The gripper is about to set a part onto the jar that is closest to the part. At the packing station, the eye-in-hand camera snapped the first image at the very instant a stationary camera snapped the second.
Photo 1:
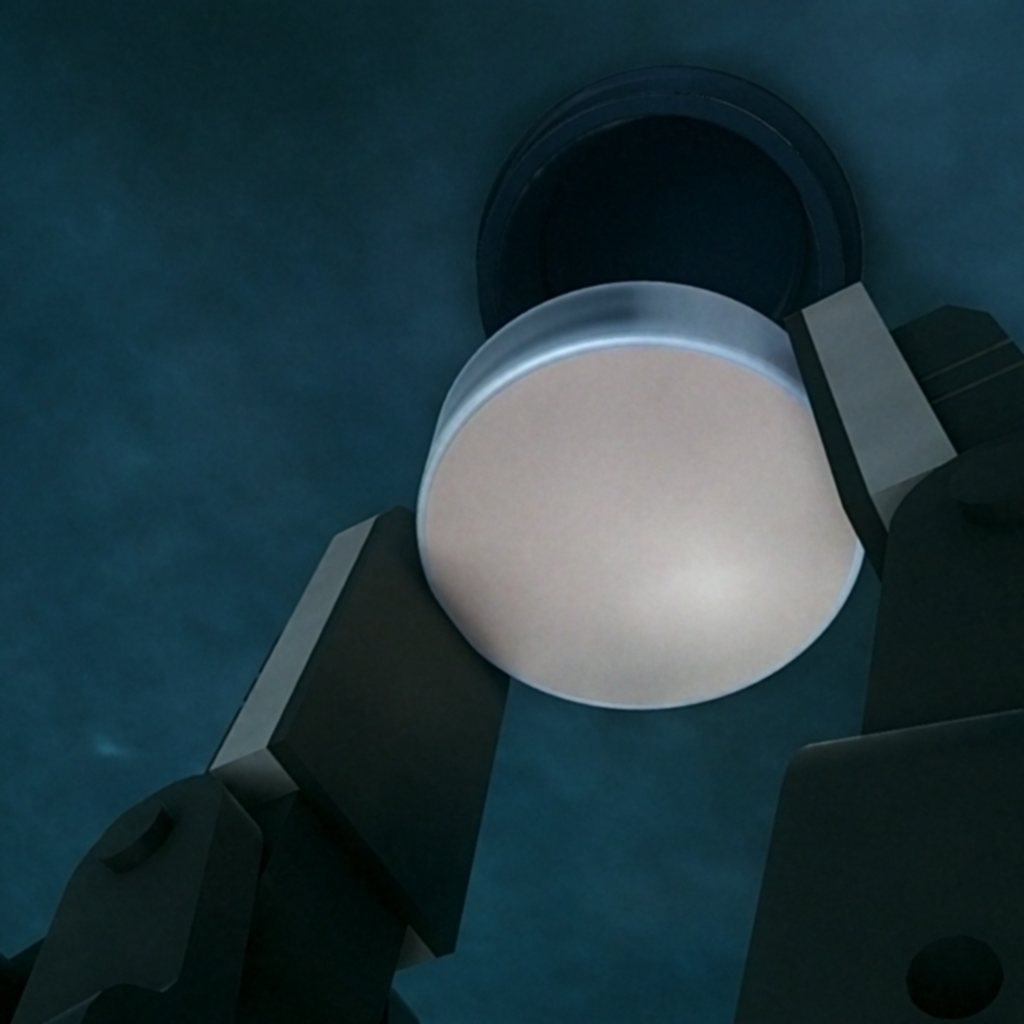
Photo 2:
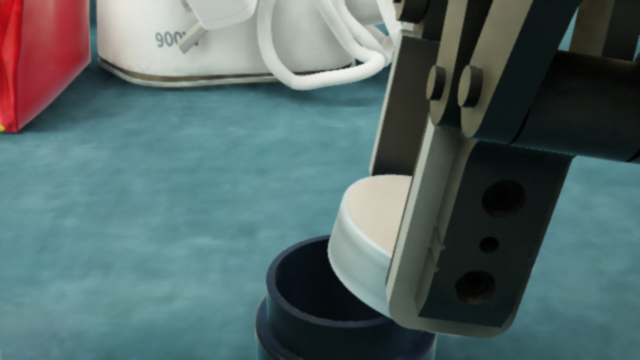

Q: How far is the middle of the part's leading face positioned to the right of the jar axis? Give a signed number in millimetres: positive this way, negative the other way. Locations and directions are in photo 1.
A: 0
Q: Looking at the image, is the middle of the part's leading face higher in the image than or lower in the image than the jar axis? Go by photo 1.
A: Lower
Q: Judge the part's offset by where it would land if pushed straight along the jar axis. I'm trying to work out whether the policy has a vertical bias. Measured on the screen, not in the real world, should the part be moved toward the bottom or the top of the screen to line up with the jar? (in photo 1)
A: Top
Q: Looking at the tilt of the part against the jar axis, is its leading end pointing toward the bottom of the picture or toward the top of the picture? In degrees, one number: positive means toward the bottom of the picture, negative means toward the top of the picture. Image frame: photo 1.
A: -12
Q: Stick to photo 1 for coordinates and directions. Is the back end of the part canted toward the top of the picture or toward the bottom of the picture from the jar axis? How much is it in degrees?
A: Down, 12 deg
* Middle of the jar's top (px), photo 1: (653, 287)
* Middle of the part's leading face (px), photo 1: (635, 475)
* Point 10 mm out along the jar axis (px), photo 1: (644, 303)
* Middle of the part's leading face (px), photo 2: (420, 272)
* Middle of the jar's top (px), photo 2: (346, 275)
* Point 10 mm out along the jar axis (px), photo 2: (347, 237)
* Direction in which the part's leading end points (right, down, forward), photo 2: [-0.25, 0.86, 0.44]
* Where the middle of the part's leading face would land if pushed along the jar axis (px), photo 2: (418, 299)
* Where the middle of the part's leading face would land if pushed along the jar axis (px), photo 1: (642, 454)
